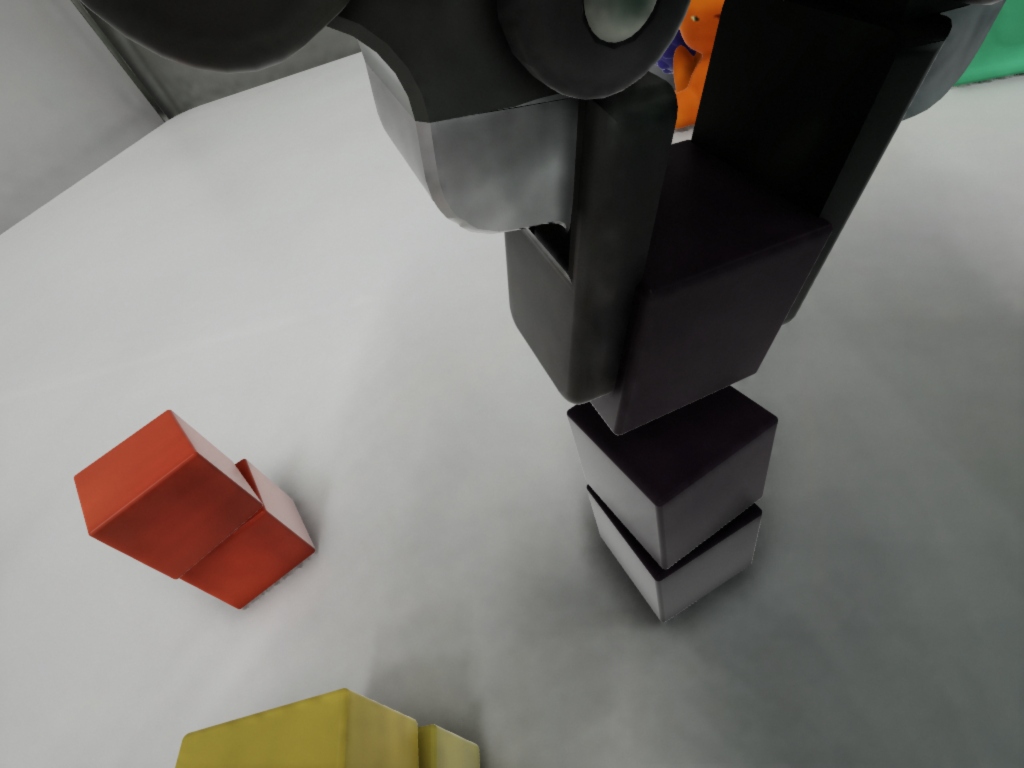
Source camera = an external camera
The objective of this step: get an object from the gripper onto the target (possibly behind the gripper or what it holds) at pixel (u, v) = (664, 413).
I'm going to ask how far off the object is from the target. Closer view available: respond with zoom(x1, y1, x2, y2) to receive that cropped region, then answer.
zoom(470, 210, 900, 640)
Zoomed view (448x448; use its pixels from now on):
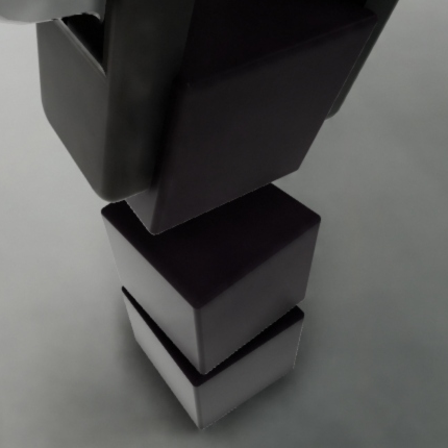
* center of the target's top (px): [202, 211]
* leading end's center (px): [175, 145]
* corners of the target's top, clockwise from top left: [97, 208], [207, 137], [325, 215], [195, 309]
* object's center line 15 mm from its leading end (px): [194, 65]
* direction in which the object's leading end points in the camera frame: [0.04, 0.64, 0.77]
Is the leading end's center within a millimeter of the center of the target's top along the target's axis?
no
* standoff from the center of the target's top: 1.37 cm
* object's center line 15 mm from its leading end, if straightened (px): [166, 64]
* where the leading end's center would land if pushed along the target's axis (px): [181, 202]
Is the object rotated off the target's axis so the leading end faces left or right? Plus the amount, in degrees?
13° left
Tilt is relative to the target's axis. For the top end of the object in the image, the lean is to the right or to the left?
right
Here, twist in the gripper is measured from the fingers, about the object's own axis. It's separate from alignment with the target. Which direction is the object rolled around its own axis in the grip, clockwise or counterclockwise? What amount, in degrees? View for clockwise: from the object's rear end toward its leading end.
1° counterclockwise
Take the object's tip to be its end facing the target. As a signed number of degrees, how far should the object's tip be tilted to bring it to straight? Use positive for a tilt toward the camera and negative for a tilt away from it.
+2°
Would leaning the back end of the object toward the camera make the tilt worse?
Yes
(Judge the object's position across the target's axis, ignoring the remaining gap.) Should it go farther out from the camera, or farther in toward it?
Farther in toward the camera, 2.4 mm.
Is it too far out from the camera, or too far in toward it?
Too far out from the camera, 2.4 mm.
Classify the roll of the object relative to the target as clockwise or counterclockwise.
clockwise
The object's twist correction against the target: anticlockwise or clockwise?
The twist correction is anticlockwise.
